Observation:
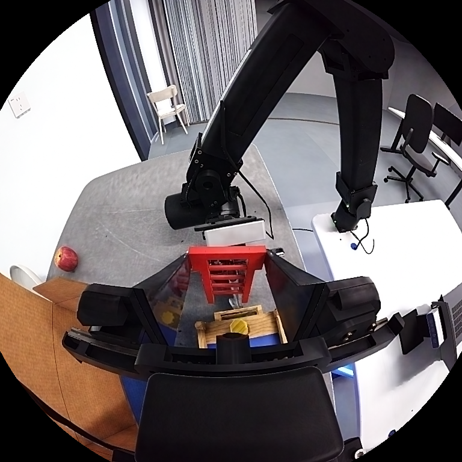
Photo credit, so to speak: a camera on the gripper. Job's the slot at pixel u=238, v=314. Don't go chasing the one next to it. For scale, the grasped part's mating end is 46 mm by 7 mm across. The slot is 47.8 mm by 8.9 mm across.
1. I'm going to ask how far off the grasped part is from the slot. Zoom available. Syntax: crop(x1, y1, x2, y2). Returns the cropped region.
crop(170, 230, 280, 340)
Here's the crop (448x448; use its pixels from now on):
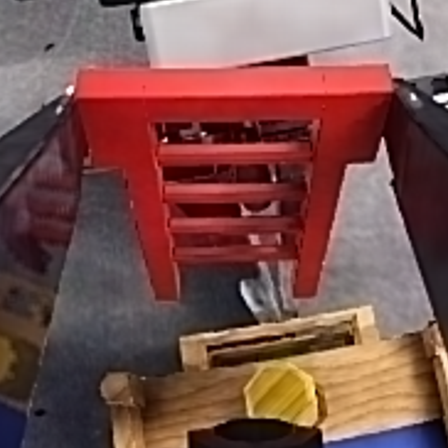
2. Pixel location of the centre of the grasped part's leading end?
(235, 295)
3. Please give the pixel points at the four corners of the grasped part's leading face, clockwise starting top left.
(161, 288), (309, 285), (310, 299), (160, 303)
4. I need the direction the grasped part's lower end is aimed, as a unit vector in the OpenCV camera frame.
[-0.01, 0.71, 0.71]
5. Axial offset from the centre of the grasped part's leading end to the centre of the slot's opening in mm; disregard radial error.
Can't tell exactly when looking along the axis: roughly 17 to 41 mm. A look from the side would help.
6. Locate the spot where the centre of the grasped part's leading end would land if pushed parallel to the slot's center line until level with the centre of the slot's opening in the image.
(242, 307)
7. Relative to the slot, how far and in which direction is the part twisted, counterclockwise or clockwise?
It's twisted 6° clockwise.
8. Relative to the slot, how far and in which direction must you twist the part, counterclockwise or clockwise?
Twist it 6° counterclockwise.
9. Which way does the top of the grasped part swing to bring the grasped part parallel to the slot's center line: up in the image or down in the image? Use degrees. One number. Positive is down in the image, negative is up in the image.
10
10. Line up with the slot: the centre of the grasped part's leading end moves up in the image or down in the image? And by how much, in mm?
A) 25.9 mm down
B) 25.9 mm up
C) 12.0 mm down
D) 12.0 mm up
C
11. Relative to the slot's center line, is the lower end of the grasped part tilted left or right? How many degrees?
left, 6 degrees
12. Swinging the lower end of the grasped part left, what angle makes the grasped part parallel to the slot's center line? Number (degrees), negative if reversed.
-6
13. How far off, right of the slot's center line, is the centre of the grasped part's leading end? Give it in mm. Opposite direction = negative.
-11.4
